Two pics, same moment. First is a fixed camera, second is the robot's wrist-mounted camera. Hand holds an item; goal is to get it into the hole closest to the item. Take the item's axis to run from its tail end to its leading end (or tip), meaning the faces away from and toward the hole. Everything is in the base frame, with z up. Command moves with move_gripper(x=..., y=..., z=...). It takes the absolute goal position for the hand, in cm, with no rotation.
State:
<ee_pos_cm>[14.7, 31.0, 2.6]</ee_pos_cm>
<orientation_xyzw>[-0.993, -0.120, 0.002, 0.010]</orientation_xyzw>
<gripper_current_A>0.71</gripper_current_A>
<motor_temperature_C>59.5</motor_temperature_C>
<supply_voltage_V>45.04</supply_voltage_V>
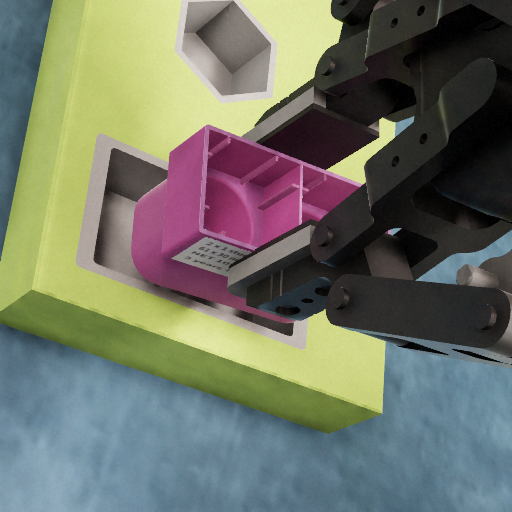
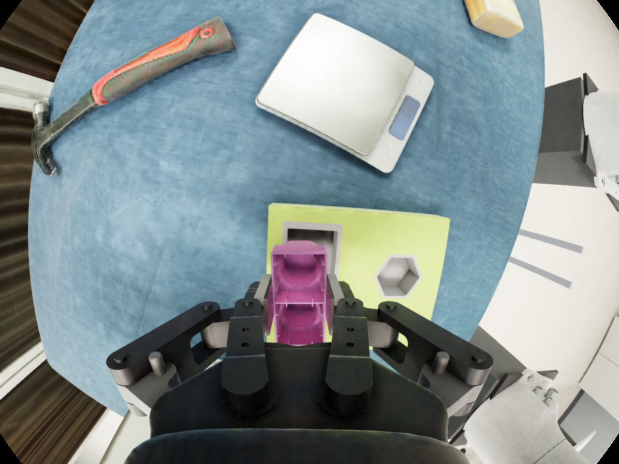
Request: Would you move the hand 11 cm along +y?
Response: move_gripper(x=14.7, y=42.0, z=2.6)
